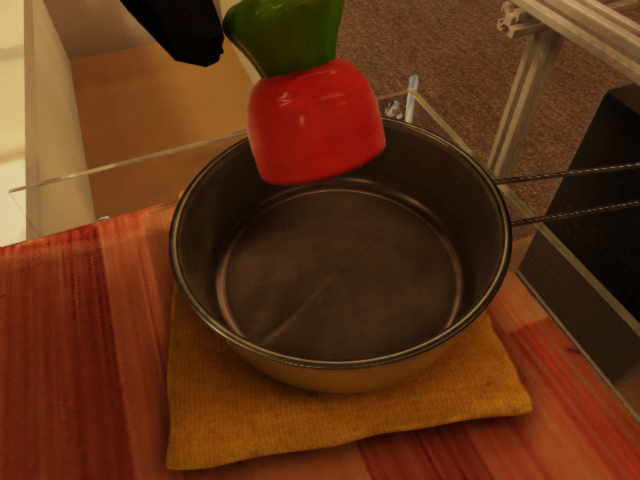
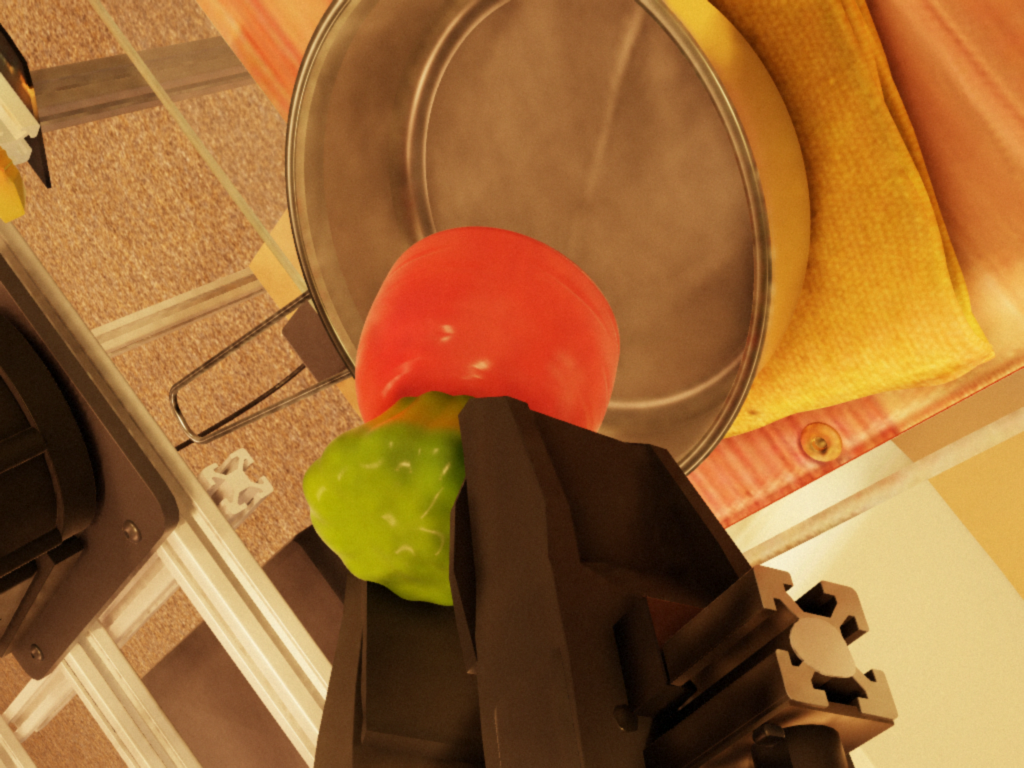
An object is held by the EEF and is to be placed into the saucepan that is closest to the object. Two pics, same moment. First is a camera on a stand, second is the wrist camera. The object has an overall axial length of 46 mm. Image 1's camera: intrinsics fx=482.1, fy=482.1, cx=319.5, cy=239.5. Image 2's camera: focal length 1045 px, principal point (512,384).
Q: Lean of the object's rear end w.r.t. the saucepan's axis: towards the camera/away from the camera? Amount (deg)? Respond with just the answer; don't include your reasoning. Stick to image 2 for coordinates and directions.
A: towards, 11 degrees
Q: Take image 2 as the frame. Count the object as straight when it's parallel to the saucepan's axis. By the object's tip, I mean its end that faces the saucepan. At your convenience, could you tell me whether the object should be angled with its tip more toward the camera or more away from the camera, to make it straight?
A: Toward
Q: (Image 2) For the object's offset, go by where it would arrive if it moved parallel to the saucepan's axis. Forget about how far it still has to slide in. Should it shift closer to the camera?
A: No
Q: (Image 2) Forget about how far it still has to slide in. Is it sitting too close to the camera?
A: Yes
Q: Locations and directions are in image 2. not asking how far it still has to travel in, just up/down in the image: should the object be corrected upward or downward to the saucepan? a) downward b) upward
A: b
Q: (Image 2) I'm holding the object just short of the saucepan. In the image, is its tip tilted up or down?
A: Up
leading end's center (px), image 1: (321,160)
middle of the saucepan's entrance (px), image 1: (338,212)
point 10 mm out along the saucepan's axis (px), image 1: (338,186)
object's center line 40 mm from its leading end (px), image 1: (280,9)
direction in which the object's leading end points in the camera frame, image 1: [0.25, 0.87, 0.43]
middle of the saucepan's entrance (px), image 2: (497,249)
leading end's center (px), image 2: (500,326)
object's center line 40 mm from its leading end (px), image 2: (430,524)
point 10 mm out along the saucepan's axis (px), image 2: (459,268)
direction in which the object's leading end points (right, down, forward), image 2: [0.21, -0.66, 0.72]
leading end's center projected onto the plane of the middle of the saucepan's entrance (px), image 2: (541,302)
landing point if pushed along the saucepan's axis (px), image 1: (321,188)
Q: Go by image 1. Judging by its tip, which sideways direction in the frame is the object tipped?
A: Right
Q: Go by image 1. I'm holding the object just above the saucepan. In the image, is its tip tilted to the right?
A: Yes
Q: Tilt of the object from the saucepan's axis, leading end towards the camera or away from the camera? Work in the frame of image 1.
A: towards
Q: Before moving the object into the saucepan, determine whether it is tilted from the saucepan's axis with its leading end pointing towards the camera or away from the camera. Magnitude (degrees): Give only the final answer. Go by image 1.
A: towards, 23 degrees
